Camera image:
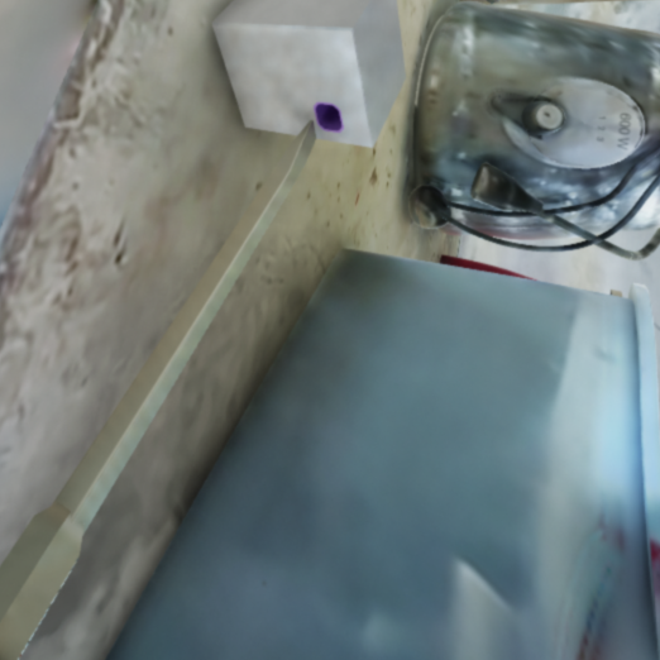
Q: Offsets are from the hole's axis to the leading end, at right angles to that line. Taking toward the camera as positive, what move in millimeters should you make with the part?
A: 7 mm
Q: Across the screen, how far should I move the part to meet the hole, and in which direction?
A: 2 mm to the right
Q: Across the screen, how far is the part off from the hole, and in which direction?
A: 2 mm to the left
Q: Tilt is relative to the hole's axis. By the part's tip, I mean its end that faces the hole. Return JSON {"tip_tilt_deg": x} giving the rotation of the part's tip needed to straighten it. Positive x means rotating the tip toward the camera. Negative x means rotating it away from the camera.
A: {"tip_tilt_deg": 5}
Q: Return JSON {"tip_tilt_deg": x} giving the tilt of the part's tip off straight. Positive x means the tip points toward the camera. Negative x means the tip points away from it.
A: {"tip_tilt_deg": -5}
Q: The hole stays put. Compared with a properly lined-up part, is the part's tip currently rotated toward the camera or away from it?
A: The tip is rotated 5° away from the camera.
